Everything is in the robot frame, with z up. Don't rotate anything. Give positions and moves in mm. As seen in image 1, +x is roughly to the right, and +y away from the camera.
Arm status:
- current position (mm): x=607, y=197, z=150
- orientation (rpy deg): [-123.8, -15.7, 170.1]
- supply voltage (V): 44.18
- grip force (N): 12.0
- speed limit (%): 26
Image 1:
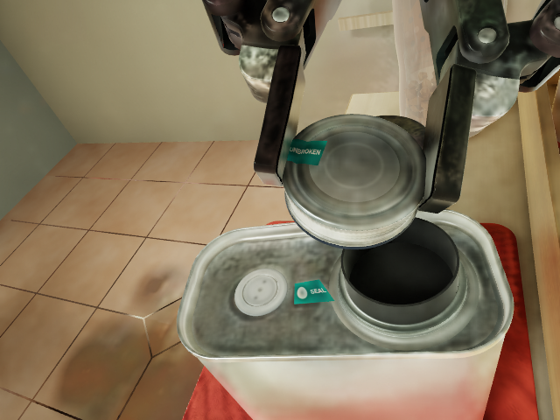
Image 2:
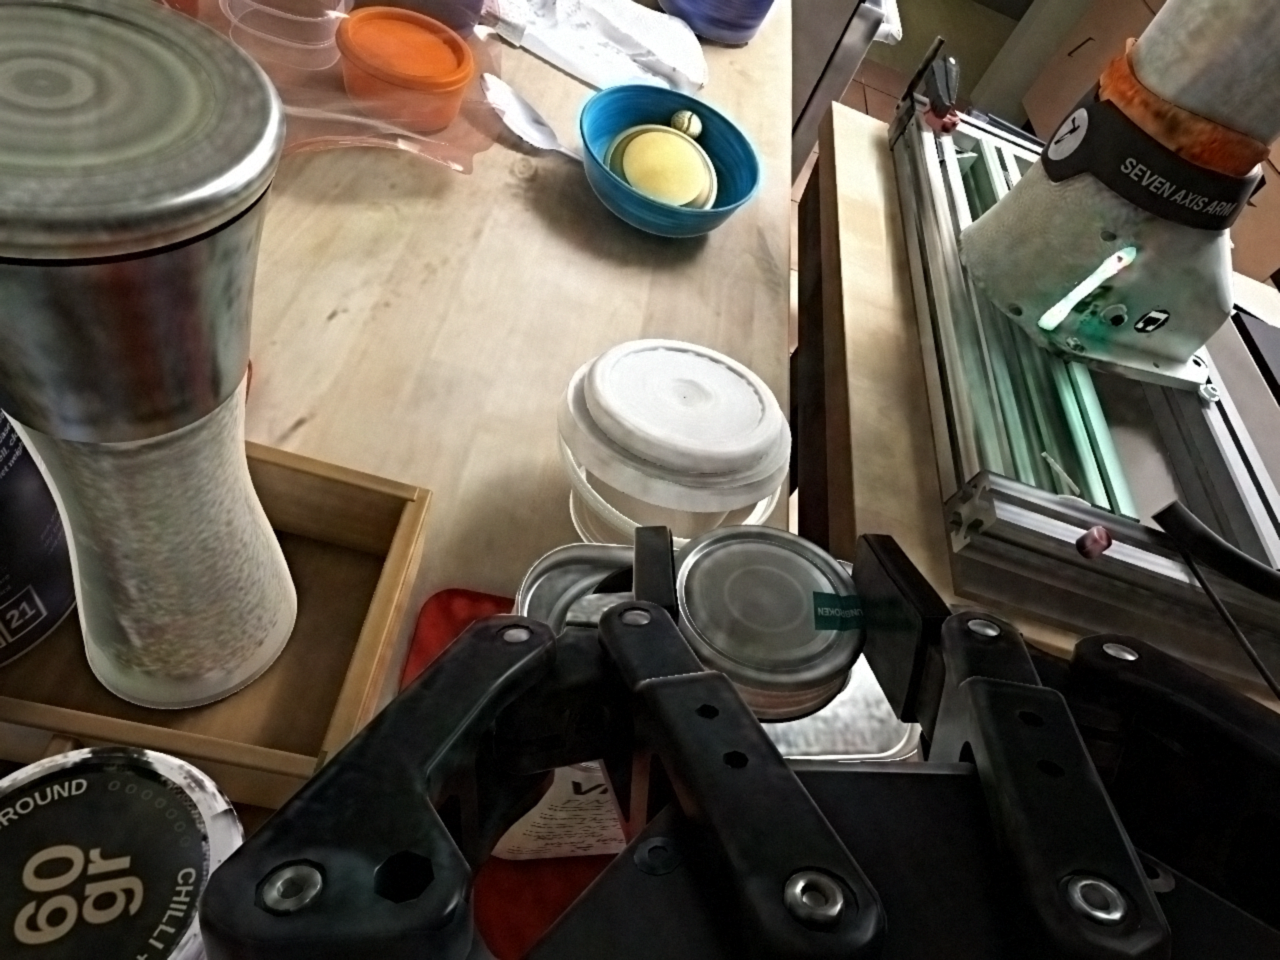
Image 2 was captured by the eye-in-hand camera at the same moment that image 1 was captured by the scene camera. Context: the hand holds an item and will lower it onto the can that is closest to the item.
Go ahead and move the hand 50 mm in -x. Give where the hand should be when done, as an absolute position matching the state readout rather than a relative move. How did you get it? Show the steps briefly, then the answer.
Now at x=607, y=197, z=150
Move by x=-50, y=0, z=0
x: 607 - 50 = 557
y: 197 + 0 = 197
z: 150 + 0 = 150
Answer: x=557, y=197, z=150
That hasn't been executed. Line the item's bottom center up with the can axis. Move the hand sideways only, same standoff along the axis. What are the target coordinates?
x=619, y=186, z=150
